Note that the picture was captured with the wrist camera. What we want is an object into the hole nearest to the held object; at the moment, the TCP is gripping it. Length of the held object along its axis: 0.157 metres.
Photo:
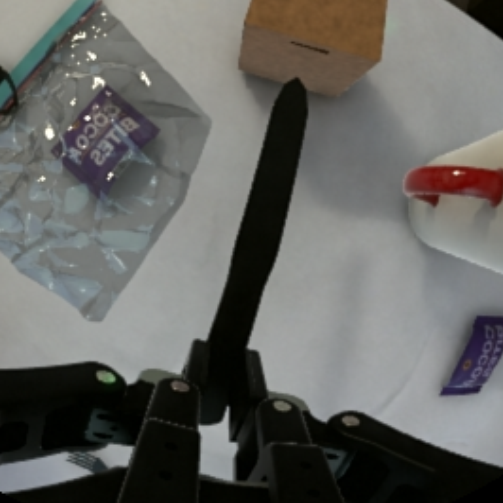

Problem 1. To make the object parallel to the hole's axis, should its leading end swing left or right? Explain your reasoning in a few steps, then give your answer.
Leading end at [297, 77]
50 mm back along its center line: [271, 186]
If it were straight, that would be at [268, 186]
The difference has a component of 3.5 px right
At about 2.47 px/mm, that's 3.5 / 2.47 = 1.4 mm
Its back end leans asin(1.4 / 50) = 2° that way, so its leading end points left
=> Right

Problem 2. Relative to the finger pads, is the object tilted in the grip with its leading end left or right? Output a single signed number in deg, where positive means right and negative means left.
0

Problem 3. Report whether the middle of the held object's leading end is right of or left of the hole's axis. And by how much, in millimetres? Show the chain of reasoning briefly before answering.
Leading end at [297, 77], hole at [309, 47]
Gap along the axis ≈ 18.3 mm
Pushed straight in, it lands at [306, 40]
Its miss has a component of 4.8 px left
Scale that way ≈ 2.09 px/mm
Offset = 4.8 / 2.09 = 2.3 mm
=> Left, 2.3 mm

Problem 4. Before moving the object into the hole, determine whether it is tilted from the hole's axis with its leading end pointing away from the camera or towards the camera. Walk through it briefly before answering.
If it were straight, the object would be seen about 71° from end-on
It's seen about 63° from end-on
Its back end leans 71 - 63 = 8° towards the camera, so its leading end points away from the camera
=> Away
